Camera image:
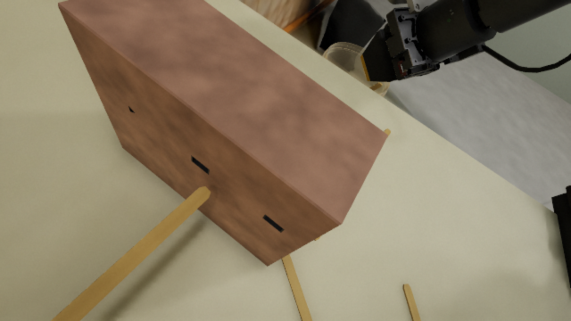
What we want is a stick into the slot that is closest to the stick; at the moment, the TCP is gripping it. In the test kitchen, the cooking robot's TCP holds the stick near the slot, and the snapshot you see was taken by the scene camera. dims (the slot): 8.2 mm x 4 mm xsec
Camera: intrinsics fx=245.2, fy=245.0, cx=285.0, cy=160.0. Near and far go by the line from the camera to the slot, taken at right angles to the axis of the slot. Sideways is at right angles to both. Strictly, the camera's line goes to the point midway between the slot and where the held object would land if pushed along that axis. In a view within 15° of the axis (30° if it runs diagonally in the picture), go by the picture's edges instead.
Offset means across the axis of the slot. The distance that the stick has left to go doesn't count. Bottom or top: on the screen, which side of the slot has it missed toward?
bottom
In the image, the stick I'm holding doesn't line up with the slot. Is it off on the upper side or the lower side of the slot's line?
lower
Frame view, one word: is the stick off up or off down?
down
